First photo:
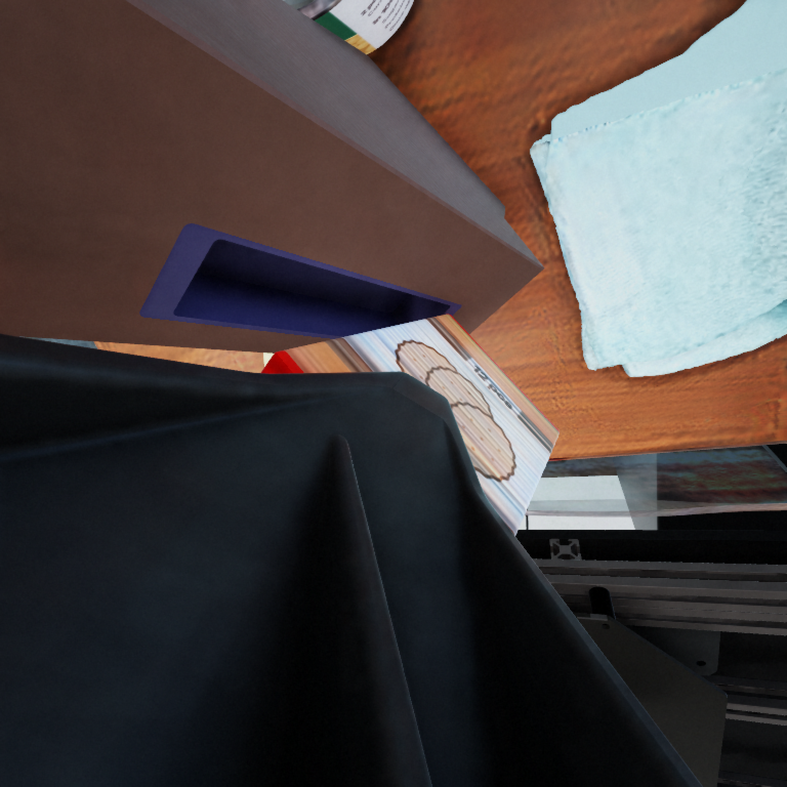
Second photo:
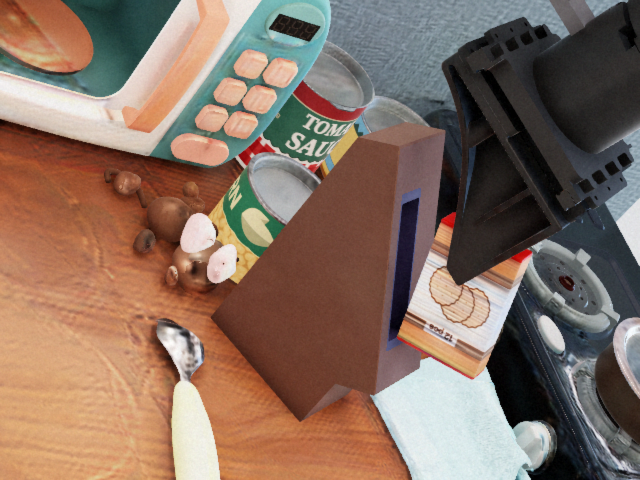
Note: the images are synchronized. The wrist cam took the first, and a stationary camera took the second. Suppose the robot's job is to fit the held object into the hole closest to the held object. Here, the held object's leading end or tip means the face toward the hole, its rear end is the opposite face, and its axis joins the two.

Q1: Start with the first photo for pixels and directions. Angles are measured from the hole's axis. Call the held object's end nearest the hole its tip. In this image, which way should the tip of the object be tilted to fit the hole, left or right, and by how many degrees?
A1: Right, 11 degrees

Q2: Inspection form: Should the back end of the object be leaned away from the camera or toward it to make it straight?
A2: The back end should be leaned 11° toward the camera.
